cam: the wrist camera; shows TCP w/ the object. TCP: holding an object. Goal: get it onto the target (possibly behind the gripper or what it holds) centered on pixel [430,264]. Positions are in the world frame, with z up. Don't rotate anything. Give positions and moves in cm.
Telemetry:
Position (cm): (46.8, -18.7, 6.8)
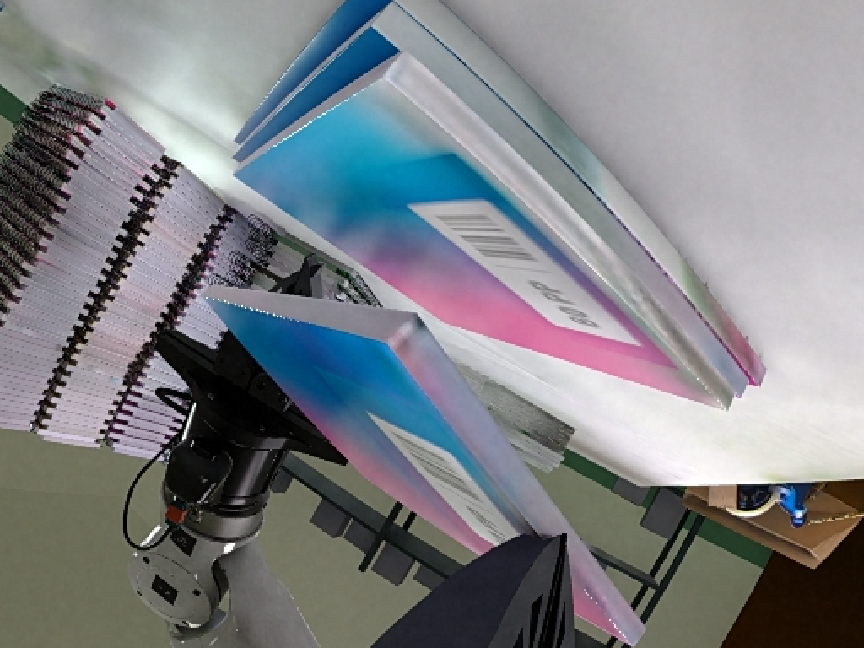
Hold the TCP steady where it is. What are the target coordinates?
(46.8, -18.7, 6.8)
